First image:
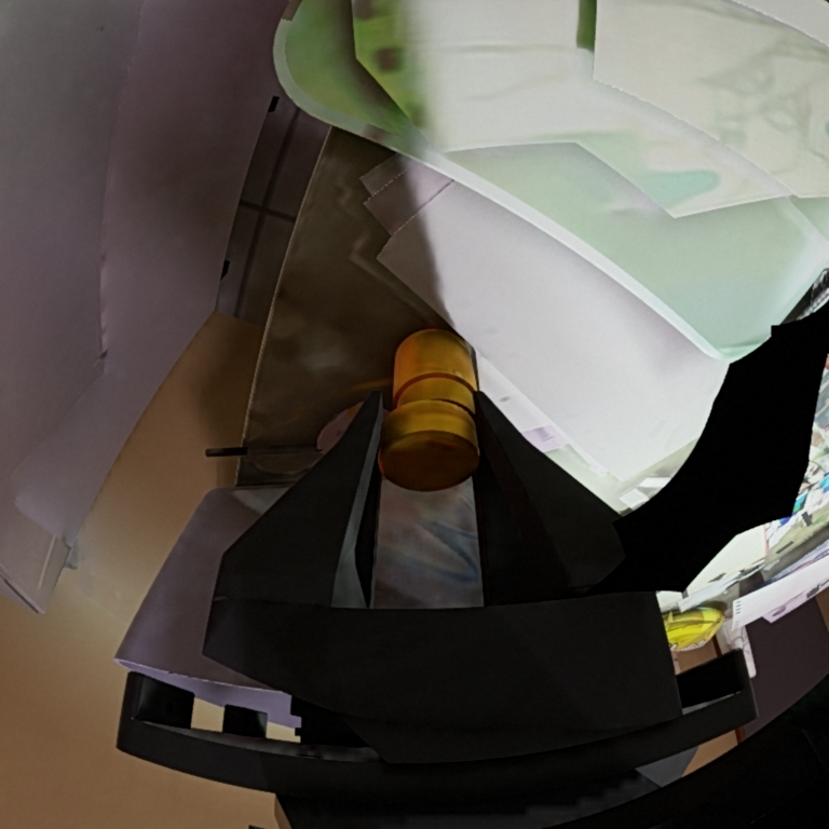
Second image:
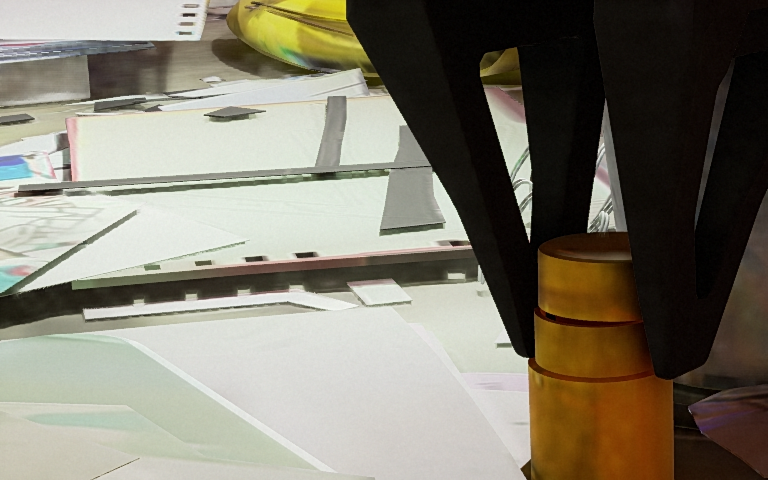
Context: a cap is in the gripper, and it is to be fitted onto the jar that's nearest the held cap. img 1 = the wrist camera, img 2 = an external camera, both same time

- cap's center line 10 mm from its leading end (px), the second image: x=613, y=251
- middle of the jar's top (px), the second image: x=598, y=308
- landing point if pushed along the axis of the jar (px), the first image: x=427, y=432
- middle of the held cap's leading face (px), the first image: x=427, y=434
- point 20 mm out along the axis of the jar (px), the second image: x=596, y=205

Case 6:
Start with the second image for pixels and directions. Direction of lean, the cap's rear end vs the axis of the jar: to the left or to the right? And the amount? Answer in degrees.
right, 0.8°
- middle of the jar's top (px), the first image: x=437, y=430

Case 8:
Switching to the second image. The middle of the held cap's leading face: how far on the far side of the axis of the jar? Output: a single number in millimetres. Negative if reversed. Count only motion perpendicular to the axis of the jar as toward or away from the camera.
-0.9
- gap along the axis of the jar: 1.2 mm
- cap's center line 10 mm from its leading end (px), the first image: x=429, y=461
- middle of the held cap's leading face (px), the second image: x=614, y=303
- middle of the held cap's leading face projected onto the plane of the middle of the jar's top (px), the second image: x=614, y=309

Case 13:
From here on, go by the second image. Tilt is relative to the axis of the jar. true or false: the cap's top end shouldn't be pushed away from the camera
true

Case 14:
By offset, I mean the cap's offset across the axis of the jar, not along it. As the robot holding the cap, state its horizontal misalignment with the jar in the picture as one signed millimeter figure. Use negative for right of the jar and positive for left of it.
-2.9 mm

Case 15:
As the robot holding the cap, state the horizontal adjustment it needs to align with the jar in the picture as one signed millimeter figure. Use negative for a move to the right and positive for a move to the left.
+2.9 mm
